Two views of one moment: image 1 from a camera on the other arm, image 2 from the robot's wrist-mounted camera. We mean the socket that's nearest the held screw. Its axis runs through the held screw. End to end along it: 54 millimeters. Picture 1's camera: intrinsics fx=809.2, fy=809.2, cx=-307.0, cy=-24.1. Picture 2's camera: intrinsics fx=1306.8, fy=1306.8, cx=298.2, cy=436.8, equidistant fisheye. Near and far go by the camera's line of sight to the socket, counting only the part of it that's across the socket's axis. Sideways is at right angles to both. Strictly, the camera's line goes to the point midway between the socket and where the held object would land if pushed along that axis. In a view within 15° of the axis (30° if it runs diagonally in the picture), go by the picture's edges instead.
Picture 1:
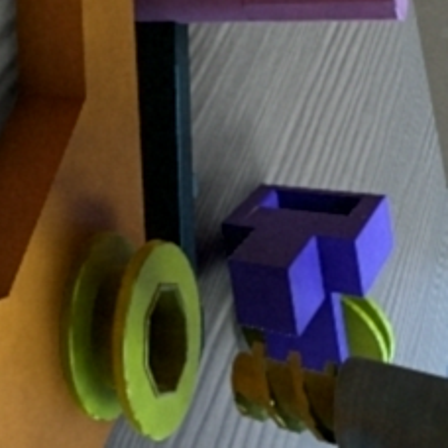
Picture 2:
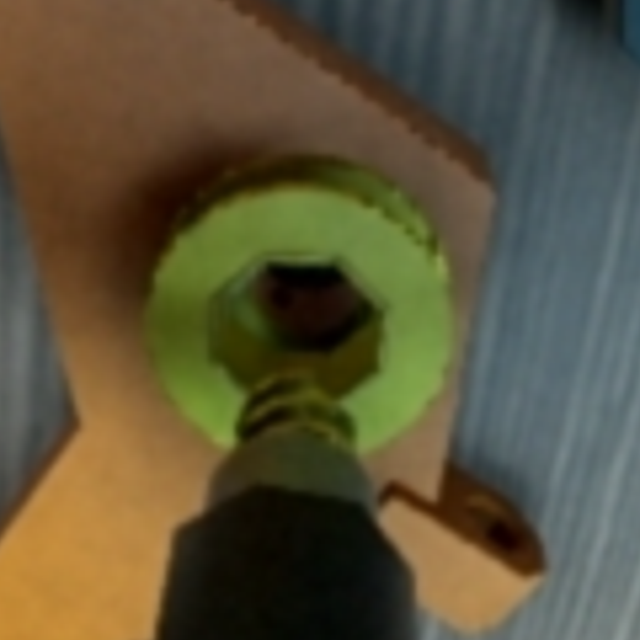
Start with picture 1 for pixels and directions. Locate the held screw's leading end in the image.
(238, 375)

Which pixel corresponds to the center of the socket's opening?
(168, 339)

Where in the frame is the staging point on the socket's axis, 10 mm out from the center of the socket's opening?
(231, 355)

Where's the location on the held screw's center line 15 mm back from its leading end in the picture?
(350, 408)

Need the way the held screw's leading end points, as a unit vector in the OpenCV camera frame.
[-0.63, 0.04, 0.77]

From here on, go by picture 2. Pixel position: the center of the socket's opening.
(298, 336)

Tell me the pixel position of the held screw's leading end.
(297, 415)

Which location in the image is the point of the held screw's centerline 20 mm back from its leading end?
(289, 532)

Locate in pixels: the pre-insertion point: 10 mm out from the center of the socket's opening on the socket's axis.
(293, 381)

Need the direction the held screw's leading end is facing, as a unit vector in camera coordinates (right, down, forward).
[0.03, -0.54, 0.84]

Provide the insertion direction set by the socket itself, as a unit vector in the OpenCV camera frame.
[0.04, -0.52, 0.85]

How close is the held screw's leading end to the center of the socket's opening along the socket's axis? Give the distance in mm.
11.6 mm

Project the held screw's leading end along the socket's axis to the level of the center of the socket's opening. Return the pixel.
(301, 362)

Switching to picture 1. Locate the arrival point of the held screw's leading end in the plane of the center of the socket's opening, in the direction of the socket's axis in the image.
(163, 354)

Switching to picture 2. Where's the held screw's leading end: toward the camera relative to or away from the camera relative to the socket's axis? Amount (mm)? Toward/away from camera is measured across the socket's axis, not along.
3.1 mm away

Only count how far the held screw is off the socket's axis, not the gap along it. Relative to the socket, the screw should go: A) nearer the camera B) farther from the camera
A

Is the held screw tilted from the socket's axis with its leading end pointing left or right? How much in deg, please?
1 deg left

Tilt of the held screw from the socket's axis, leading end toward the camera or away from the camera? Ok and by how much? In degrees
1 deg toward

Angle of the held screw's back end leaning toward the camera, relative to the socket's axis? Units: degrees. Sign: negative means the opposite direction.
-1
